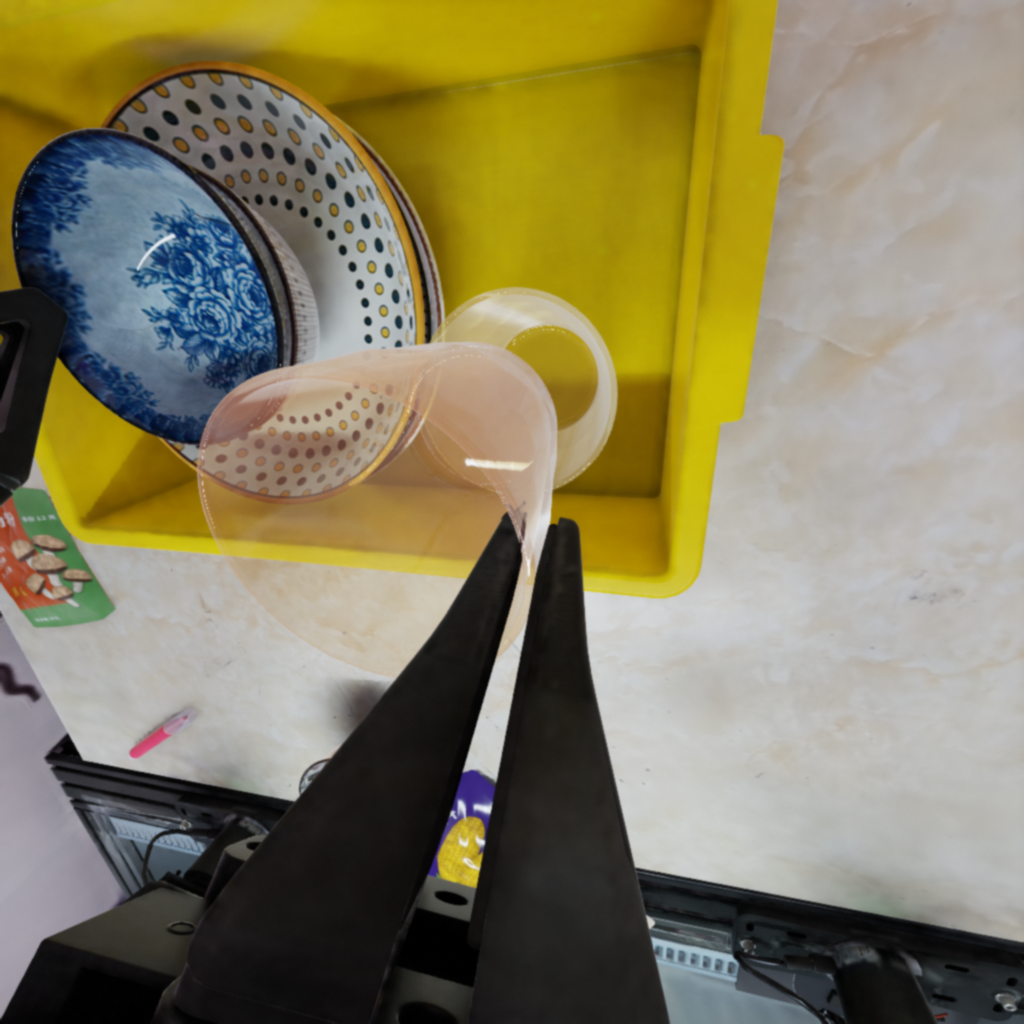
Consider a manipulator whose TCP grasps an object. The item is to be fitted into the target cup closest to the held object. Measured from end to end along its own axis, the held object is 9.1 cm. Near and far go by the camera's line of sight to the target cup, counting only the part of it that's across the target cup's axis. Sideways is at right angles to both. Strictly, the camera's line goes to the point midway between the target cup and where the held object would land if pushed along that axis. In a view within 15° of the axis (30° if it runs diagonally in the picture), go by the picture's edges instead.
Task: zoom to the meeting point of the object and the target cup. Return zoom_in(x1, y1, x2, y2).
zoom_in(310, 180, 730, 600)
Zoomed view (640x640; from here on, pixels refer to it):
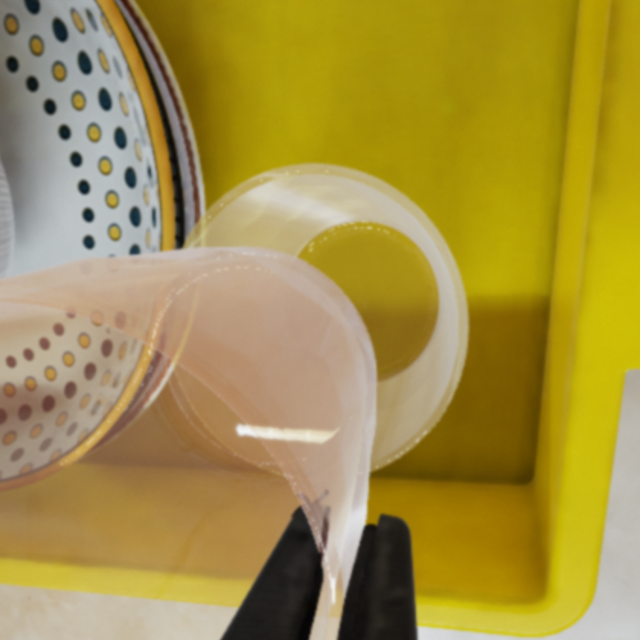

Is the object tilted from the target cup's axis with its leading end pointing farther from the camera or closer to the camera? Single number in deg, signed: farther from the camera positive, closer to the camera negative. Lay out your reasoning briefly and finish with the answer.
If it were straight, the object would be seen about 20° from end-on
It's seen about 27° from end-on
Its tail end leans 27 - 20 = 7° farther from the camera, so its leading end points closer to the camera
So: -7

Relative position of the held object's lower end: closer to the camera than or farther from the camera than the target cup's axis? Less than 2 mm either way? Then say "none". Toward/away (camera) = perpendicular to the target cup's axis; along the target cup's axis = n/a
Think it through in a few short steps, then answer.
Leading end at (259, 371), target cup at (309, 335)
Gap along the axis ≈ 14.9 mm
Pushed straight in, it lands at (275, 361)
Its miss has a component of 42.6 px farther from the camera
Scale that way ≈ 3.49 px/mm
Offset = 42.6 / 3.49 = 12.2 mm
So: farther

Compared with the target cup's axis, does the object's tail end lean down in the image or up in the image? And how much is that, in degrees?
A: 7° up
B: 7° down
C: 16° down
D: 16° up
B

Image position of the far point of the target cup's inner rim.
(195, 404)

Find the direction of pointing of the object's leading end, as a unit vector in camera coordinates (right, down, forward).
[0.26, -0.49, 0.83]

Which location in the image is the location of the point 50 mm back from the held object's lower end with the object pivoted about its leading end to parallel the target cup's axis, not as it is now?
(183, 418)

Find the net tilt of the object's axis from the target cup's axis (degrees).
9°
